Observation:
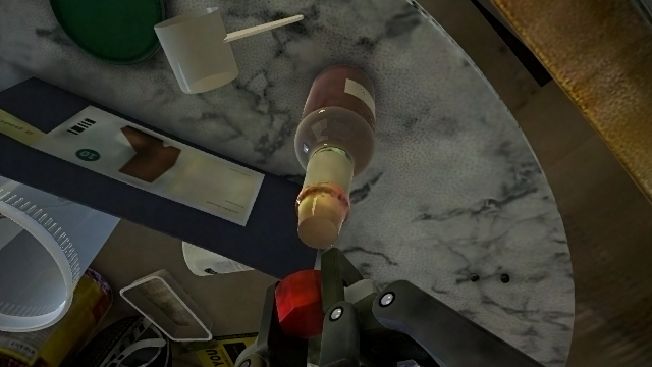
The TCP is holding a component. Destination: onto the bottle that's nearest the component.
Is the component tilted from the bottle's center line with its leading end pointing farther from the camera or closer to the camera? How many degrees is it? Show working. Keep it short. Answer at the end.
Leading end at (305, 288)
10 mm back along its center line: (310, 310)
If it were straight, that would be at (301, 308)
The difference has a component of 2.4 px farther from the camera
At about 1.82 px/mm, that's 2.4 / 1.82 = 1.3 mm
Its back end leans asin(1.3 / 10) = 7° that way, so its leading end points closer to the camera
So: 7° closer
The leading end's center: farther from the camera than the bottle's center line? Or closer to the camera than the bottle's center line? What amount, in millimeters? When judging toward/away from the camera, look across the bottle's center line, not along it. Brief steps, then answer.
Leading end at (305, 288), bottle at (317, 232)
Gap along the axis ≈ 26.8 mm
Pushed straight on, it lands at (313, 246)
Its miss has a component of 13.7 px farther from the camera
Scale that way ≈ 1.75 px/mm
Offset = 13.7 / 1.75 = 7.8 mm
So: 7.8 mm farther
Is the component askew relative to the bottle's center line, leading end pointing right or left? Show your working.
Leading end at (305, 288)
10 mm back along its center line: (310, 310)
If it were straight, that would be at (301, 308)
The difference has a component of 8.9 px right
At about 2.62 px/mm, that's 8.9 / 2.62 = 3.4 mm
Its back end leans asin(3.4 / 10) = 20° that way, so its leading end points left
So: Left
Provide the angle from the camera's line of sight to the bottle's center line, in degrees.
38
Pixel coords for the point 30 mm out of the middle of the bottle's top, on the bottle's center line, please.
(309, 280)
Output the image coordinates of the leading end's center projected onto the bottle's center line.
(310, 275)
